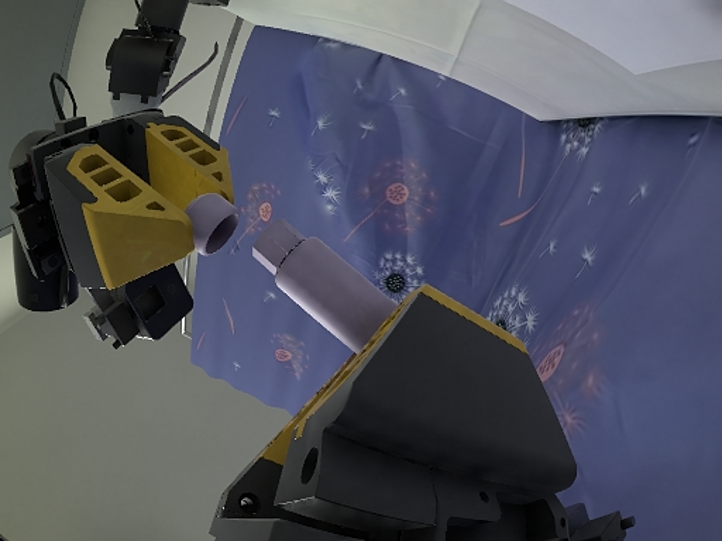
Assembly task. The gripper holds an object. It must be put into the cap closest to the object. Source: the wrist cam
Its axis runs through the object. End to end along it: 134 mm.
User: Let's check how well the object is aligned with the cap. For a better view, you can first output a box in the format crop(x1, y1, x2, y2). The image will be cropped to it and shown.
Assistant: crop(160, 110, 440, 390)
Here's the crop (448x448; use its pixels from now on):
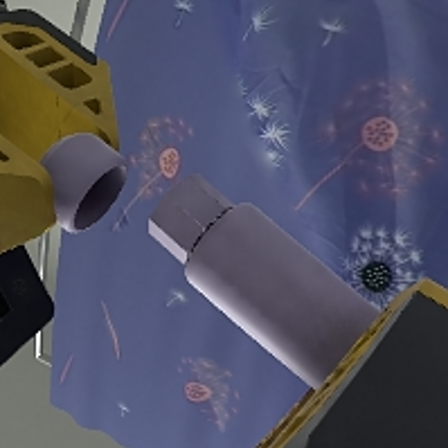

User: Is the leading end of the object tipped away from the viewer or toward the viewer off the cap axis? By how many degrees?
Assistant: away, 5 deg

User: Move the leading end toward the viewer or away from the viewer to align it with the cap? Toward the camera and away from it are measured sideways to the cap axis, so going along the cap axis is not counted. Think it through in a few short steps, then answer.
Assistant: Leading end at [174, 203], cap at [100, 198]
Gap along the axis ≈ 15.9 mm
Pushed straight in, it lands at [121, 163]
Its miss has a component of 4.4 px toward the viewer
Scale that way ≈ 1.55 px/mm
Offset = 4.4 / 1.55 = 2.8 mm
Answer: away

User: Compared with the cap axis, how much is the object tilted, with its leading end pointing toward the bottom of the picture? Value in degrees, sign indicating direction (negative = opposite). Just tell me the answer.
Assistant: -4

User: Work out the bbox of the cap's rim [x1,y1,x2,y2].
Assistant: [73, 165, 126, 230]

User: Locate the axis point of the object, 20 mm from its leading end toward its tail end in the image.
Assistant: [240, 262]

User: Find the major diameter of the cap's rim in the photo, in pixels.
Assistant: 79 px

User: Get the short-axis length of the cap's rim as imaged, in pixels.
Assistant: 28 px

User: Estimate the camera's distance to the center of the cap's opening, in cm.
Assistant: 12.6 cm

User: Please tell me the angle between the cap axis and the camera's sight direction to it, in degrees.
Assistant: 69 deg
